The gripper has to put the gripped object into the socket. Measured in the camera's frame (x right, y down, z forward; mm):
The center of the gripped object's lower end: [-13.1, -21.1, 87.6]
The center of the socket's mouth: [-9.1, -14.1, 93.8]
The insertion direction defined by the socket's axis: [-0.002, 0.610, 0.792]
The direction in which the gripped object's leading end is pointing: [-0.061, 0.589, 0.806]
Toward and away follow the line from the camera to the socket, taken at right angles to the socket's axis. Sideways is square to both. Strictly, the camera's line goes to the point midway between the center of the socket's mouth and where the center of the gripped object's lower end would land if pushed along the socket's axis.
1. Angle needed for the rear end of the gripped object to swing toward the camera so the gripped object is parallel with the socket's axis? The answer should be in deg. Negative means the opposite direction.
-2
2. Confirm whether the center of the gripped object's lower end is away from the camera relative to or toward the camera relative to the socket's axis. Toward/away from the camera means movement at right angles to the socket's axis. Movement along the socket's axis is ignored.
away
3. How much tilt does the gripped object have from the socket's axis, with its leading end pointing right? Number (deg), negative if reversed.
-3
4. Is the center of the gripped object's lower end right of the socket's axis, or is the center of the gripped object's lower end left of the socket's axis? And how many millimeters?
4 mm left
